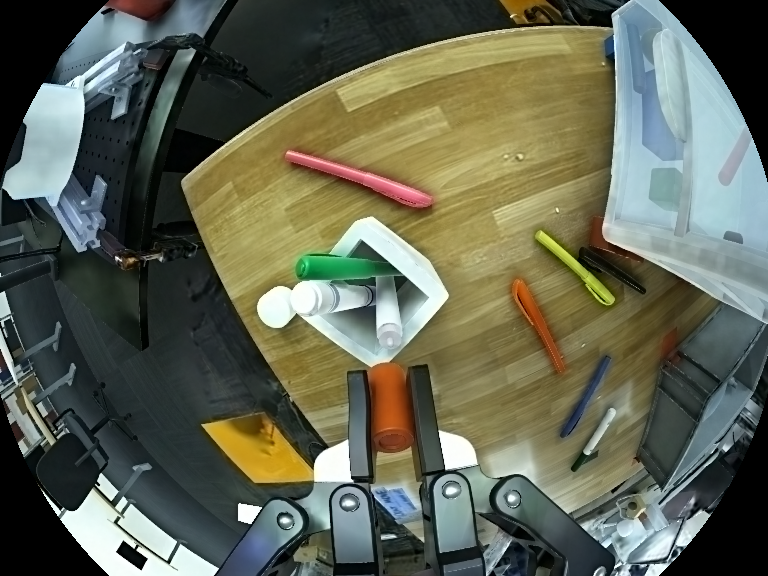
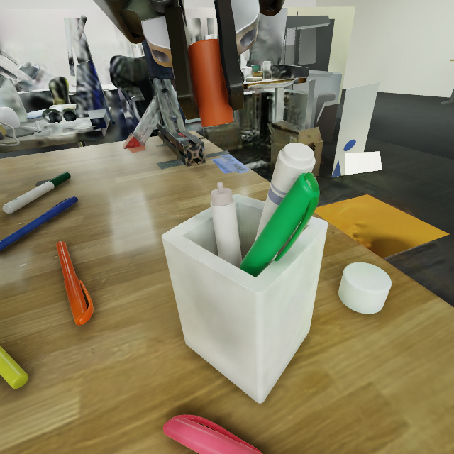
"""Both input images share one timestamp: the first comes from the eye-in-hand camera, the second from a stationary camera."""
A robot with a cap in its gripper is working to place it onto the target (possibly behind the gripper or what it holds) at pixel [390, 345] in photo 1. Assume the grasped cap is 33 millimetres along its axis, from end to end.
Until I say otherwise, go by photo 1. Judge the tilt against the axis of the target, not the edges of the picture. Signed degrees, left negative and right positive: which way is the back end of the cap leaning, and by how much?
+6°
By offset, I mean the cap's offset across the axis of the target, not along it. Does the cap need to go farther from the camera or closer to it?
Farther from the camera, by 1.9 mm.
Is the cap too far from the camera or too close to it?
Too close to the camera, by 1.9 mm.
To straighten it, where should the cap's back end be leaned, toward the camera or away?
It should be leaned toward the camera.
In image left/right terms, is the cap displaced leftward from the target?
Yes
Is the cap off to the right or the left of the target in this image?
The left
